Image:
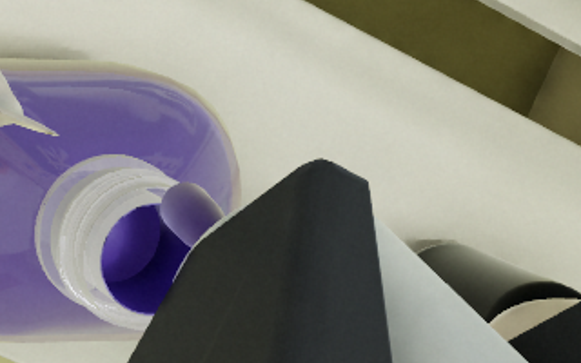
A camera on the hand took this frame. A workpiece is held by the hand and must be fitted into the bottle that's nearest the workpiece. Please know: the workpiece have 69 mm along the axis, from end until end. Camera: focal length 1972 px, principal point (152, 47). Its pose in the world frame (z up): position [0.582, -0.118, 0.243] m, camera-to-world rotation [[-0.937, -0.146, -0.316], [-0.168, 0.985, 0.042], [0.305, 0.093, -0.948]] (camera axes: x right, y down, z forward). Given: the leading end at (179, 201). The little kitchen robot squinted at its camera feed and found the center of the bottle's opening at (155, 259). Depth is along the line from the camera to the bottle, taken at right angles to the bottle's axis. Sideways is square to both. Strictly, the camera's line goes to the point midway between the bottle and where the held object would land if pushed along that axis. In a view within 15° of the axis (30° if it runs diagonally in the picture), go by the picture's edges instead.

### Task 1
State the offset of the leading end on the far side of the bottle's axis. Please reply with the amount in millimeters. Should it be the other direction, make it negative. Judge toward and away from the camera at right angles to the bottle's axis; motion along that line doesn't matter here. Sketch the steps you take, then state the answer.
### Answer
Leading end at (179, 201), bottle at (155, 259)
Gap along the axis ≈ 6.0 mm
Pushed straight in, it lands at (156, 189)
Its miss has a component of 34.2 px closer to the camera
Scale that way ≈ 11.51 px/mm
Offset = 34.2 / 11.51 = 3.0 mm
=> -3.0
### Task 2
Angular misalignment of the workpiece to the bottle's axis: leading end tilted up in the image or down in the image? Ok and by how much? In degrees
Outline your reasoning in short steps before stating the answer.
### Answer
Leading end at (179, 201)
10 mm back along its center line: (214, 238)
If it were straight, that would be at (223, 224)
The difference has a component of 16.8 px down in the image
At about 13.62 px/mm, that's 16.8 / 13.62 = 1.2 mm
Its rear end leans asin(1.2 / 10) = 7° that way, so its leading end points up in the image
=> up, 7 deg
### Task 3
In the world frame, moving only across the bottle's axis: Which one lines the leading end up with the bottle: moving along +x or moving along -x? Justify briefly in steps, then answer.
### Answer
Move down in the image ≈ 5.0 mm, along [0.37, 0.93, 0.00]
Move farther from the camera ≈ 3.0 mm, along [-0.93, 0.37, 0.00]
x: 5.0 × 0.37 + 3.0 × -0.93 = -0.9 mm
=> -x
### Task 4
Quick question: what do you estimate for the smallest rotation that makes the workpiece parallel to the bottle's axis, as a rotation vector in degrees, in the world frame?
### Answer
[7, -2, 0]
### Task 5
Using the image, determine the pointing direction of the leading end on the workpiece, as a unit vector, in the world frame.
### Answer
[-0.04, -0.12, -0.99]
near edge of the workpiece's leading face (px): (159, 189)
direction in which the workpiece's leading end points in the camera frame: [-0.25, -0.20, 0.95]
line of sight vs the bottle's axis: 21 deg
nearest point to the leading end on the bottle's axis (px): (178, 274)
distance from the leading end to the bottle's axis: 5.8 mm
